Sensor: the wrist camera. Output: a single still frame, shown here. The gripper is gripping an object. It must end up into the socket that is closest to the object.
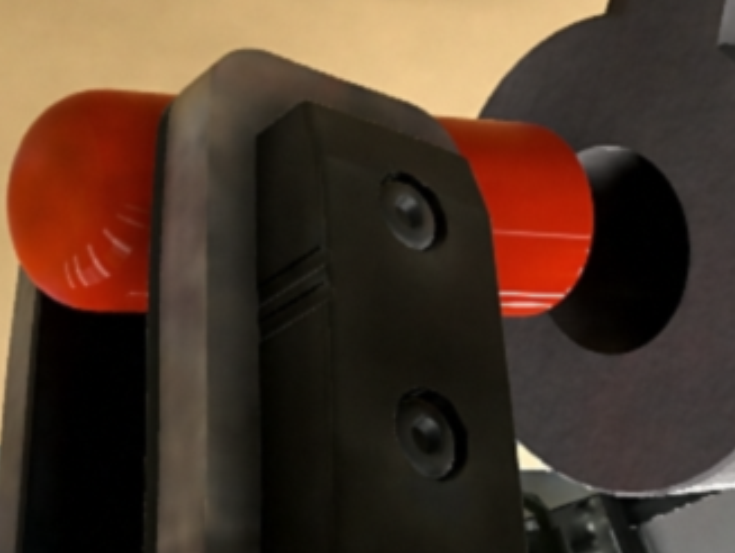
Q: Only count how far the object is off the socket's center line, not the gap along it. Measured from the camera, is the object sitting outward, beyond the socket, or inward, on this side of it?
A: Outward
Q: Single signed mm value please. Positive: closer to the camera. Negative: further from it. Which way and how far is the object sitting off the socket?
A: -3.6
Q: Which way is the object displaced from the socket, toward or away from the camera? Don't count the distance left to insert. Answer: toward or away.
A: away
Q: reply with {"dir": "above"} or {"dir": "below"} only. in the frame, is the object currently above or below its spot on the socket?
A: {"dir": "above"}
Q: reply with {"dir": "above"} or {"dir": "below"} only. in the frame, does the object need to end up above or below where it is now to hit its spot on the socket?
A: {"dir": "below"}
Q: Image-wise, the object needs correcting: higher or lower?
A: Lower
